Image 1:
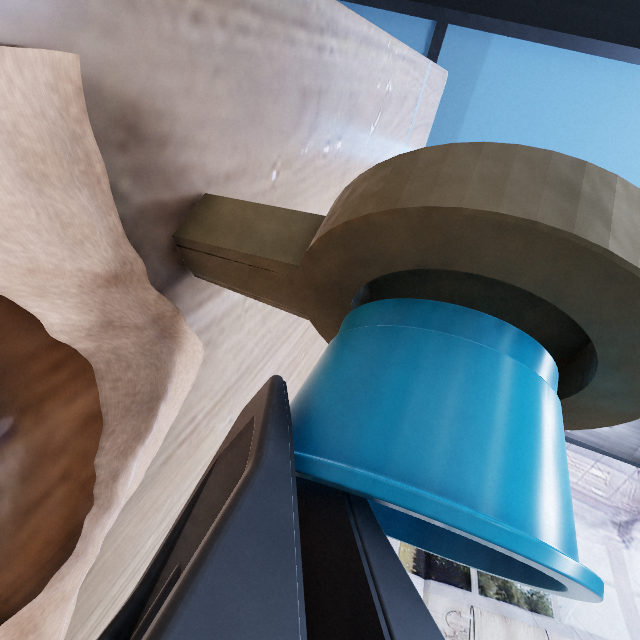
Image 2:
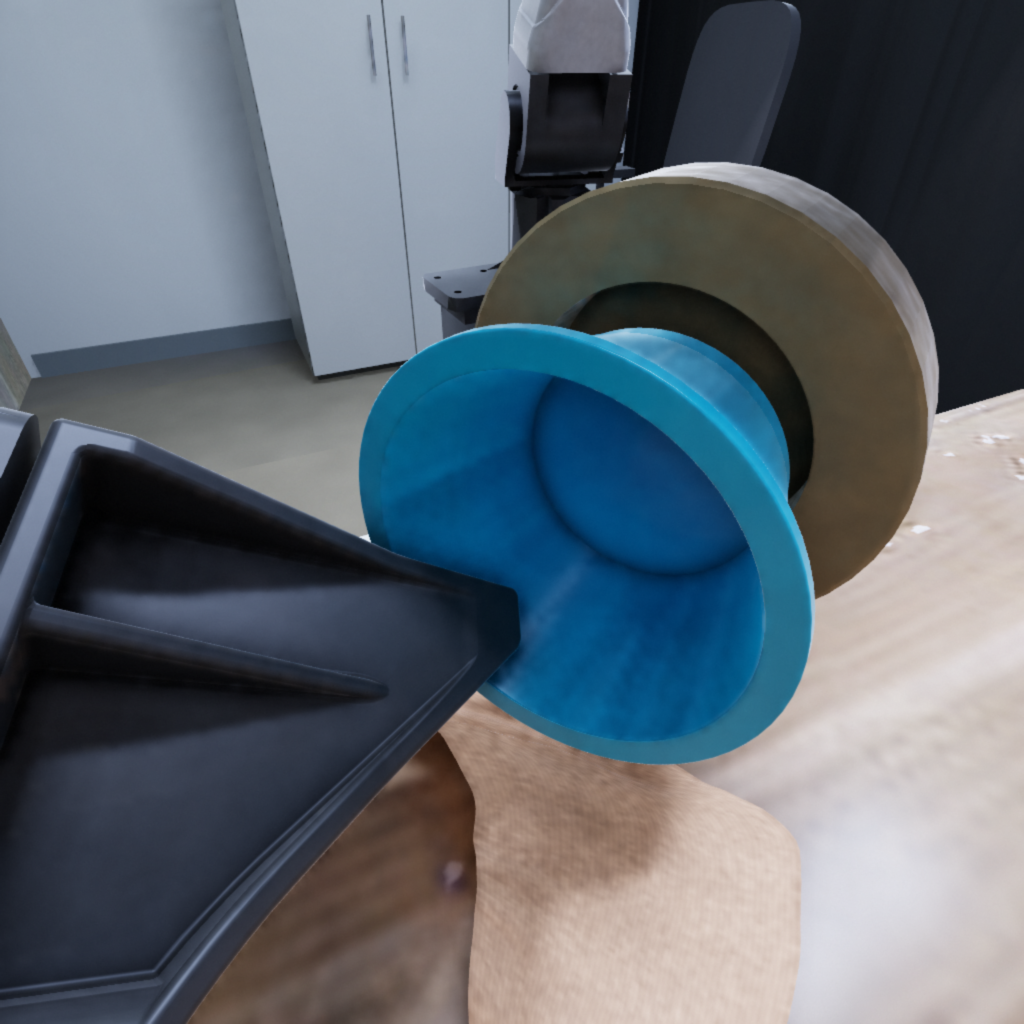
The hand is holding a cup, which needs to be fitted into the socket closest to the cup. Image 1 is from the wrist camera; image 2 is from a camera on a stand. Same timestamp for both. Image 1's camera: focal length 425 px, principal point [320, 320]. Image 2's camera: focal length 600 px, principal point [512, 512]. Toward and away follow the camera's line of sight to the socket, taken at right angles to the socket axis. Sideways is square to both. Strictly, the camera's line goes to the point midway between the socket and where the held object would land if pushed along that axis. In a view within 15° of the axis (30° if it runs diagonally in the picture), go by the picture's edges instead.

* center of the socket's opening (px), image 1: [459, 347]
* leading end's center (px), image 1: [439, 359]
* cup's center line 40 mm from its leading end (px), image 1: [398, 516]
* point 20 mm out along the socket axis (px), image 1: [438, 416]
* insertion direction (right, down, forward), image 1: [0.40, -0.80, 0.45]
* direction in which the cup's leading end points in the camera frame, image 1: [0.35, -0.83, 0.43]
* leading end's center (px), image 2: [645, 463]
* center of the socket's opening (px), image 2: [650, 436]
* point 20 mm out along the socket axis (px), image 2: [606, 482]
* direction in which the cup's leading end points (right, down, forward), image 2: [0.53, -0.47, 0.70]
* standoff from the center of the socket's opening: 4.5 mm
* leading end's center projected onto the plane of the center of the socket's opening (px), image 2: [654, 453]
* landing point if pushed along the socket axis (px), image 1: [444, 344]

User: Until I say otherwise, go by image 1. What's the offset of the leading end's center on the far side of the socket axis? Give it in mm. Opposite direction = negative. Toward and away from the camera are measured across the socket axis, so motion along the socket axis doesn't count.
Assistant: 0.9

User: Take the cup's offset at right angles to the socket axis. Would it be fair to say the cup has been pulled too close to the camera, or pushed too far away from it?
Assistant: pushed

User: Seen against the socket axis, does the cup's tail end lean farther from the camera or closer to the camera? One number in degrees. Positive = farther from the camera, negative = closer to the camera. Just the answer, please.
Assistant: 2

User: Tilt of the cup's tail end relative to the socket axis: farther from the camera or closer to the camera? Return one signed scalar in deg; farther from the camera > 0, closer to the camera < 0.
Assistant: 2

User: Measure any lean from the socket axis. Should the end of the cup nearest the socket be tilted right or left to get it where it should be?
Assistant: right

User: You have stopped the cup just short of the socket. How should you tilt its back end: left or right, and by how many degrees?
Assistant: Left, 3°
